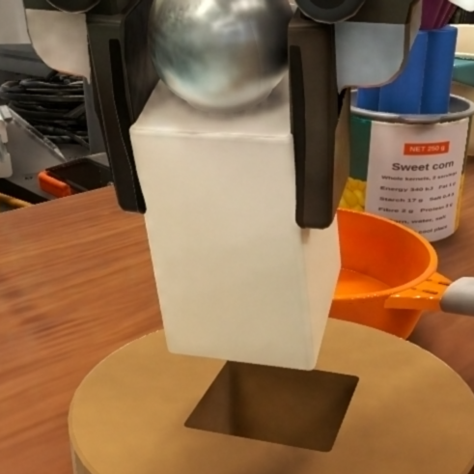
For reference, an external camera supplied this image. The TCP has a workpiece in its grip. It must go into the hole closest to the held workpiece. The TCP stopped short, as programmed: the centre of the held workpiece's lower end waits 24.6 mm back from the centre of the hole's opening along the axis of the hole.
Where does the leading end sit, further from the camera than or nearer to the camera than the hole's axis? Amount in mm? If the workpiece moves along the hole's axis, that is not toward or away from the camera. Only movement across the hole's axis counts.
0.6 mm further
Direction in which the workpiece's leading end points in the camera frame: [0.09, 0.64, 0.76]
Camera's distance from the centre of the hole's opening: 21.1 cm
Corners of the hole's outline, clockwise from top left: [230, 356], [360, 376], [330, 453], [182, 426]
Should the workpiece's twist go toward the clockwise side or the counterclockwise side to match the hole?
clockwise
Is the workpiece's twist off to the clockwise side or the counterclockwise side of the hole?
counterclockwise
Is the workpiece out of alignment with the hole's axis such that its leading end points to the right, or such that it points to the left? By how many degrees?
6° right
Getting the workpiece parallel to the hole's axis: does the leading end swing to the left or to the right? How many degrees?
6° left
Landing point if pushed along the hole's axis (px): [256, 398]
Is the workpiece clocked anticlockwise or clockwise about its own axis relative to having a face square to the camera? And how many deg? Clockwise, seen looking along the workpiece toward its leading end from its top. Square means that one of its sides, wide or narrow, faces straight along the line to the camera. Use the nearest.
19° clockwise
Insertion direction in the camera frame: [-0.01, 0.87, 0.50]
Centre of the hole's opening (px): [275, 400]
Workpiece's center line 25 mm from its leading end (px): [246, 225]
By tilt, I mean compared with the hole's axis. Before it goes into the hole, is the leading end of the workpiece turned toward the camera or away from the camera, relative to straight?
away
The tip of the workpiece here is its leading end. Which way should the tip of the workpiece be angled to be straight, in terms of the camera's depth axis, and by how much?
Toward the camera, 20°
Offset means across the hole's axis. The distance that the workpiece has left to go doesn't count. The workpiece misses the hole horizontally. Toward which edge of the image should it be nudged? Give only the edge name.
right
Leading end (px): [257, 308]
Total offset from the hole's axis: 4.8 mm
